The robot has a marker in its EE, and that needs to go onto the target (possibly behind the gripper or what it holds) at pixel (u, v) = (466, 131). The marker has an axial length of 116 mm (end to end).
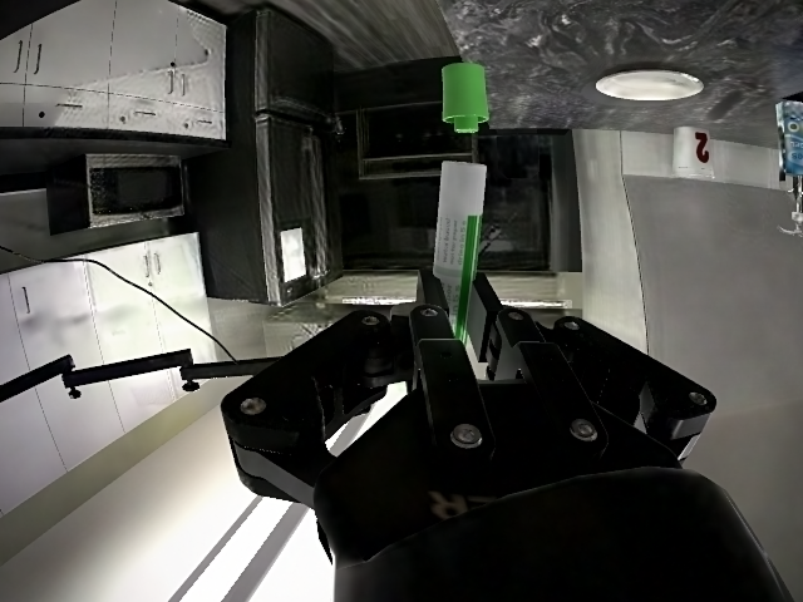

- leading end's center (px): (464, 162)
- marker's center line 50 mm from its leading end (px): (453, 287)
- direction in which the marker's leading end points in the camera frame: [0.06, -0.93, -0.36]
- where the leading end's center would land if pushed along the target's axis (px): (462, 127)
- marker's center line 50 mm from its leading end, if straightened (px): (467, 291)
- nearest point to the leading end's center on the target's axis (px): (467, 164)
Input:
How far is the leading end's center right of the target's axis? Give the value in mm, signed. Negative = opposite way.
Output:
-1.3
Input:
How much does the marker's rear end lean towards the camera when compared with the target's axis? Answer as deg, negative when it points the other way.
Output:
-6.4
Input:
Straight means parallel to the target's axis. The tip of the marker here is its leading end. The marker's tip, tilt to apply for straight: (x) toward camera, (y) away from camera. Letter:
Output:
y
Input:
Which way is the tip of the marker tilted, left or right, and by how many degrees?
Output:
Right, 6.7 degrees
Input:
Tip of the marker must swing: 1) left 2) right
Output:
1
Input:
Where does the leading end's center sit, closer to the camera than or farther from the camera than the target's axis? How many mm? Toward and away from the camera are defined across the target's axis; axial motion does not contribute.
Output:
Hard to tell from this view: somewhere between 16.0 mm closer and 2.0 mm closer. I'd look again from closer, or from another side.
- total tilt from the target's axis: 9.3°
